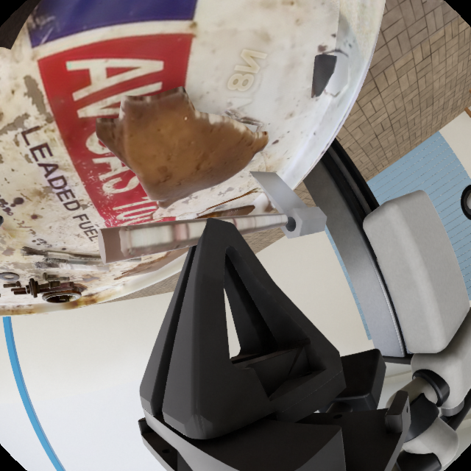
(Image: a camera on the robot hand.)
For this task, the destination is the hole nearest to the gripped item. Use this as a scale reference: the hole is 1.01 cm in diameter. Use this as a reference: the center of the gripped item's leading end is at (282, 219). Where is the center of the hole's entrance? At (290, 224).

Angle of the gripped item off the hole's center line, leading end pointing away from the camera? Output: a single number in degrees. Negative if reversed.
14
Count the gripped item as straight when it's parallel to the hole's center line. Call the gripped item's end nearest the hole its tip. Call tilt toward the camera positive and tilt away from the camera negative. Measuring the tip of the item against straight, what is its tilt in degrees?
-14°
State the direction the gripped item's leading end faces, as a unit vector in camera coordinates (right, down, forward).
[0.69, -0.13, 0.71]
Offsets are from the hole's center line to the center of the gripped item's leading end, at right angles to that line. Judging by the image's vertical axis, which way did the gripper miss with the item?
Up
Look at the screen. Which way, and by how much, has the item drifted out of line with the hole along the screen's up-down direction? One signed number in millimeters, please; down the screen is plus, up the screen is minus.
-3.6 mm
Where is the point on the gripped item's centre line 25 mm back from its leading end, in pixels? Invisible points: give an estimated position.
(259, 222)
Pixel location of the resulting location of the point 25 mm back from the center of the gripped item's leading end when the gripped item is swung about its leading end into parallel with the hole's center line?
(252, 223)
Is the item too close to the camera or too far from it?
Too far
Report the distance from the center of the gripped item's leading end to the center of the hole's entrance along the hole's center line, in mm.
4.5
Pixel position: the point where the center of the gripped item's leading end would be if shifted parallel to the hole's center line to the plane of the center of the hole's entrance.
(287, 219)
